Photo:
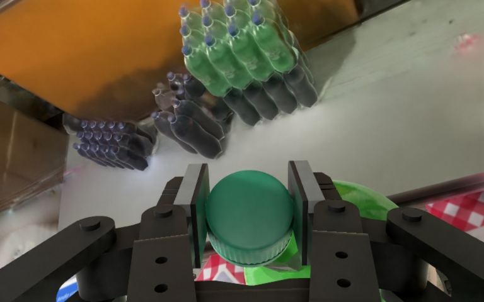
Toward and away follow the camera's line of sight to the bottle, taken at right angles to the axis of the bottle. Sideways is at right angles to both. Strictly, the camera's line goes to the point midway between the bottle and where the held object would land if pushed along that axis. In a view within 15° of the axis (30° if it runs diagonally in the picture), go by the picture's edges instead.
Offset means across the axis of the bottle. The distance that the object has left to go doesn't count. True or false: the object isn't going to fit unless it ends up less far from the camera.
True
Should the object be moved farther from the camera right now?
No
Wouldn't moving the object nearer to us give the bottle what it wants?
Yes
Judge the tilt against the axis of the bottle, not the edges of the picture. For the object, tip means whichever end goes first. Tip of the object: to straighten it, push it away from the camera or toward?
Toward
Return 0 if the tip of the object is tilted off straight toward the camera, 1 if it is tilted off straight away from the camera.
1
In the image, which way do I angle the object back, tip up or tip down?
Tip up
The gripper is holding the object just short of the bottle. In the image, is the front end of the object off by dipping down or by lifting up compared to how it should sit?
down
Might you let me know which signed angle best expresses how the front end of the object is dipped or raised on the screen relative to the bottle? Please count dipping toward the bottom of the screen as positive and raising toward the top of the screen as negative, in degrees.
+19°
